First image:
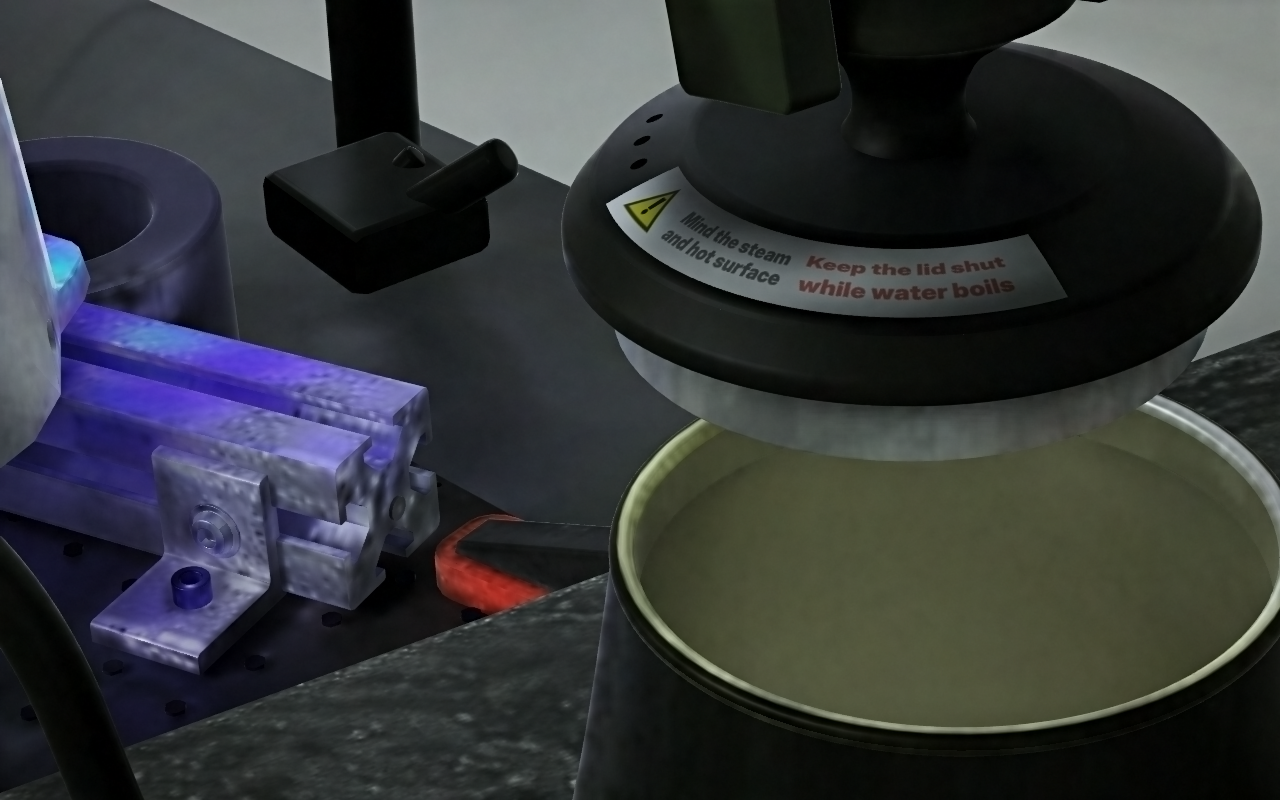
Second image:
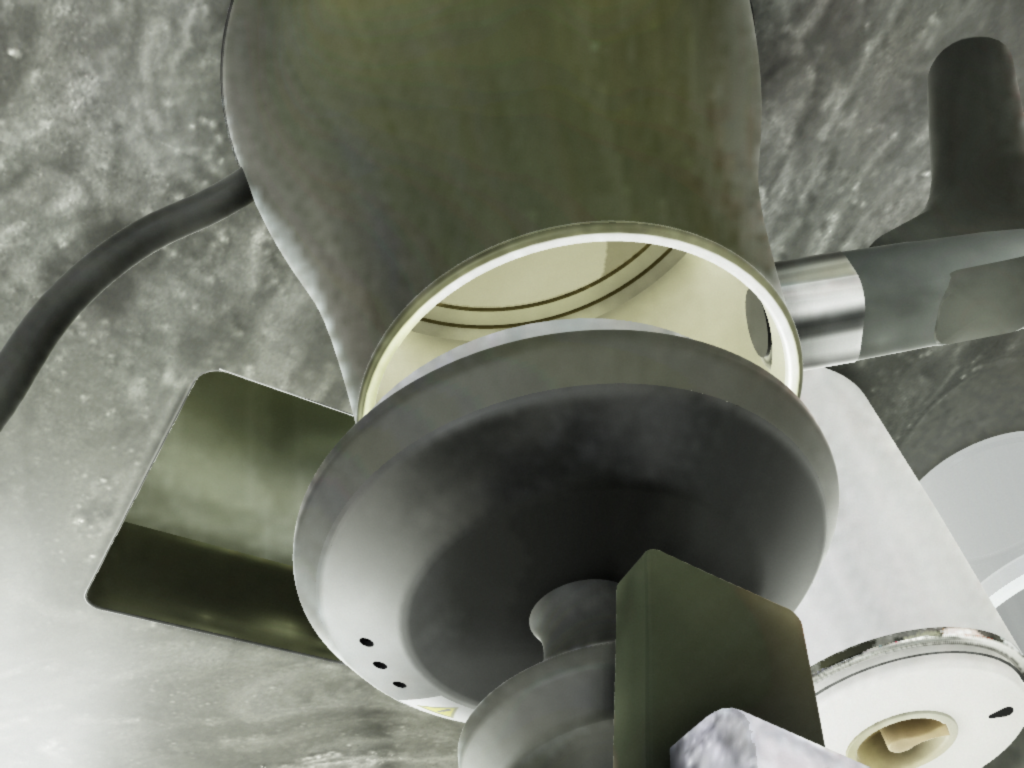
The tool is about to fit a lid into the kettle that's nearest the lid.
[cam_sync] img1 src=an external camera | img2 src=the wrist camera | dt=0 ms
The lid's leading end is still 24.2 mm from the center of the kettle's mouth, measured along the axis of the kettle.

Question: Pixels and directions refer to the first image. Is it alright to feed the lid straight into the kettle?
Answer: No. Move the lid 5 mm to the right and 10 mm toward the viewer. Then guide it straight in.
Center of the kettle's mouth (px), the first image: [953, 529]
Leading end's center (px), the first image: [909, 305]
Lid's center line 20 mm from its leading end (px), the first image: [908, 152]
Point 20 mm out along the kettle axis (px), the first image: [955, 383]
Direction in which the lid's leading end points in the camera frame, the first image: [0.04, 0.86, 0.52]
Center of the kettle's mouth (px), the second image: [584, 423]
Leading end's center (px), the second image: [557, 496]
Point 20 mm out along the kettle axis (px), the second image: [606, 504]
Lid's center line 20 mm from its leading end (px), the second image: [580, 598]
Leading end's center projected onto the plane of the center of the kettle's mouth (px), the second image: [534, 396]
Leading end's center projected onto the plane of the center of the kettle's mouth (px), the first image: [909, 480]
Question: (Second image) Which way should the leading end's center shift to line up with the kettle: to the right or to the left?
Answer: Right
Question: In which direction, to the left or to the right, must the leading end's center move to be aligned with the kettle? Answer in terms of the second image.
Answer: Right
